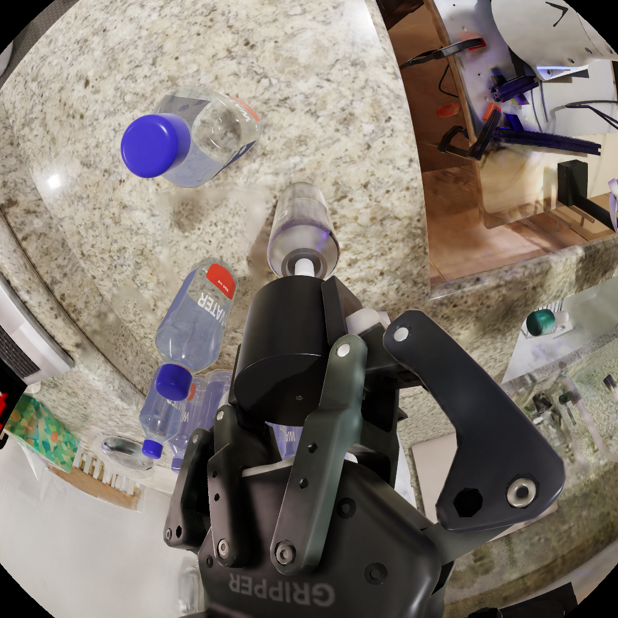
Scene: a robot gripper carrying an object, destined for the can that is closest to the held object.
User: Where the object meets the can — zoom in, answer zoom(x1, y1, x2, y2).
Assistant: zoom(220, 230, 380, 390)
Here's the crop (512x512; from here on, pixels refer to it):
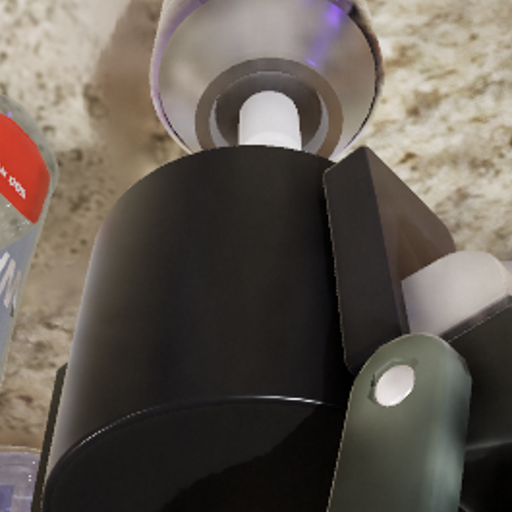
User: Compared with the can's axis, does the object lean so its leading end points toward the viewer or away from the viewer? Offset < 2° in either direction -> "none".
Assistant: none
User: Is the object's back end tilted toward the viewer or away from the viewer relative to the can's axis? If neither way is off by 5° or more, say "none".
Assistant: none
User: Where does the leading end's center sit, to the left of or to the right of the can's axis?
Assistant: Left
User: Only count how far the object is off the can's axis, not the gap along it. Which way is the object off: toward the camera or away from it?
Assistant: Away from the camera, 0.7 mm.
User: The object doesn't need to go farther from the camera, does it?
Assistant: No, it doesn't.
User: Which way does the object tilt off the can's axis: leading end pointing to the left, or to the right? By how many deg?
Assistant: Right, 0.5°
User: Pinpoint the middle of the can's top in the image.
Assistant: [270, 161]
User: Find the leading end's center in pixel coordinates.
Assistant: [252, 282]
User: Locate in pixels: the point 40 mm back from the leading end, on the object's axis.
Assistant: [253, 489]
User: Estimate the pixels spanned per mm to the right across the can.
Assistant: 5.3
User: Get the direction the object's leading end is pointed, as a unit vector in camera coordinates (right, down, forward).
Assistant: [-0.03, -0.63, 0.78]
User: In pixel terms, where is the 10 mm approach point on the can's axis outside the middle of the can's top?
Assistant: [272, 192]
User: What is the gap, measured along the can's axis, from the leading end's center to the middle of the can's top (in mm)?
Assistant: 33.7 mm
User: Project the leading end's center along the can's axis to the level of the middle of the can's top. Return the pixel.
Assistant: [251, 165]
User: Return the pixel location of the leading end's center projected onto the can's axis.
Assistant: [275, 278]
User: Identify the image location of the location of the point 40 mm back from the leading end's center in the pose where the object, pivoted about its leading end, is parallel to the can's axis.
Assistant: [256, 489]
